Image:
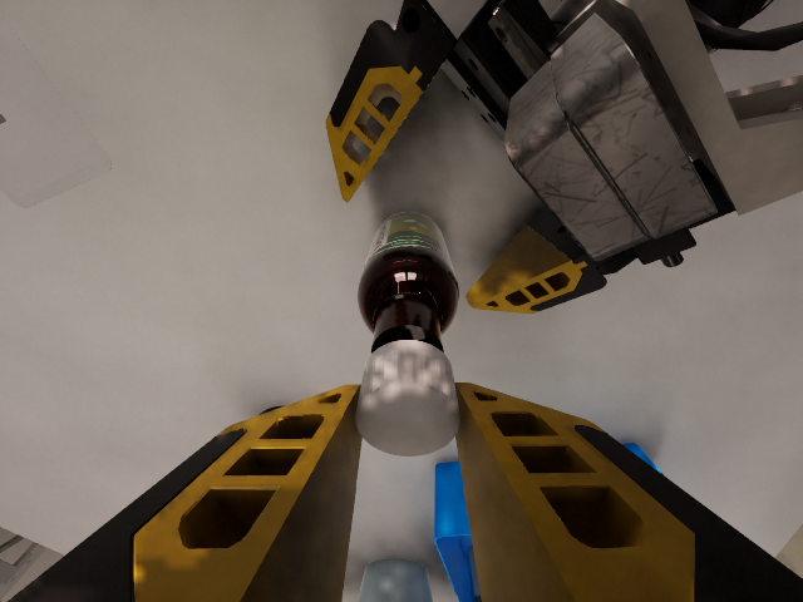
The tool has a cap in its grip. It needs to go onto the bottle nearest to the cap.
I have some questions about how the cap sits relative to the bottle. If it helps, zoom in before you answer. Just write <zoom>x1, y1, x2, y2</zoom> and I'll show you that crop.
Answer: <zoom>330, 290, 490, 450</zoom>
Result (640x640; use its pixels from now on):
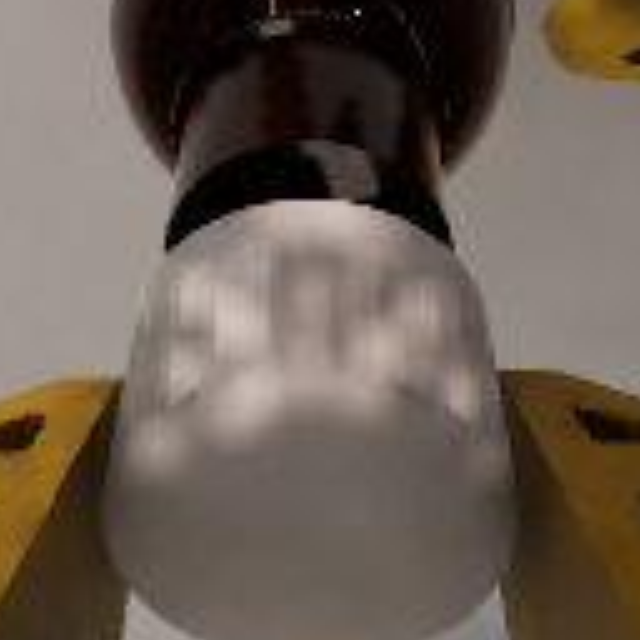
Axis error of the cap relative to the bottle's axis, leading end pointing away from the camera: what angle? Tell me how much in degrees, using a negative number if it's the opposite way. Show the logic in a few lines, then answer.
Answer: Leading end at (311, 340)
20 mm back along its center line: (309, 547)
If it were straight, that would be at (309, 553)
The difference has a component of 6.1 px closer to the camera
At about 9.14 px/mm, that's 6.1 / 9.14 = 0.7 mm
Its rear end leans asin(0.7 / 20) = 2° that way, so its leading end points farther from the camera
So: +2
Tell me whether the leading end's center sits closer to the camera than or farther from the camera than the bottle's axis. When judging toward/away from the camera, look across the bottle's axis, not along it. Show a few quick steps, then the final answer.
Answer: Leading end at (311, 340), bottle at (308, 259)
Gap along the axis ≈ 7.2 mm
Pushed straight on, it lands at (311, 281)
Its miss has a component of 22.8 px farther from the camera
Scale that way ≈ 8.49 px/mm
Offset = 22.8 / 8.49 = 2.7 mm
So: farther
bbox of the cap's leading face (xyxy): [135, 197, 488, 463]
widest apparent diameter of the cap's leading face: 353 px
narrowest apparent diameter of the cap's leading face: 265 px
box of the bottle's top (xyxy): [163, 140, 453, 362]
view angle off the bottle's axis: 41°
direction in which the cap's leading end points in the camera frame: [0.03, -0.48, 0.88]
